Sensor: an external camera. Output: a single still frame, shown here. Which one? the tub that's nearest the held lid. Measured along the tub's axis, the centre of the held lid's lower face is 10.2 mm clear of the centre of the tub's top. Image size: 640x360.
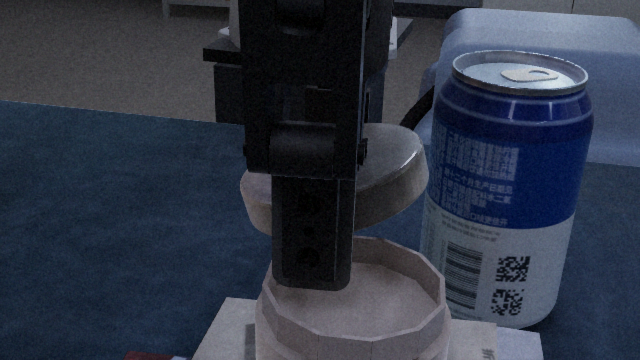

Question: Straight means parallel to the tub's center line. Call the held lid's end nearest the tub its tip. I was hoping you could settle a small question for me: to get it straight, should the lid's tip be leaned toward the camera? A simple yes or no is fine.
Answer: No
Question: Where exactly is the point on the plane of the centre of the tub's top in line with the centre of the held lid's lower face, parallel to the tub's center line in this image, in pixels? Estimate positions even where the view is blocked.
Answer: (337, 222)
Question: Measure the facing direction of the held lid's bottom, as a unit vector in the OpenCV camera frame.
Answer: [0.24, 0.89, 0.39]
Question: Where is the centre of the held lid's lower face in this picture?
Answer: (338, 194)
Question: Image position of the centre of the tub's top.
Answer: (355, 280)
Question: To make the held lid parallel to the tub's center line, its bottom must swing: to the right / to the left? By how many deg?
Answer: 15° left
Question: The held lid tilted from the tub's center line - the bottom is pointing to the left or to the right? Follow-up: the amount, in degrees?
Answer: 15° right
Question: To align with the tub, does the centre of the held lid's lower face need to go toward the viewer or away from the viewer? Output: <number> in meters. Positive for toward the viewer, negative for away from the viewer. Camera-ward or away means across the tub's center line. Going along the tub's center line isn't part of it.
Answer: 0.0331
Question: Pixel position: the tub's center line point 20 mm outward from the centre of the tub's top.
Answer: (358, 218)
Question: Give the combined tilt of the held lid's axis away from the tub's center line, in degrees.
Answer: 16
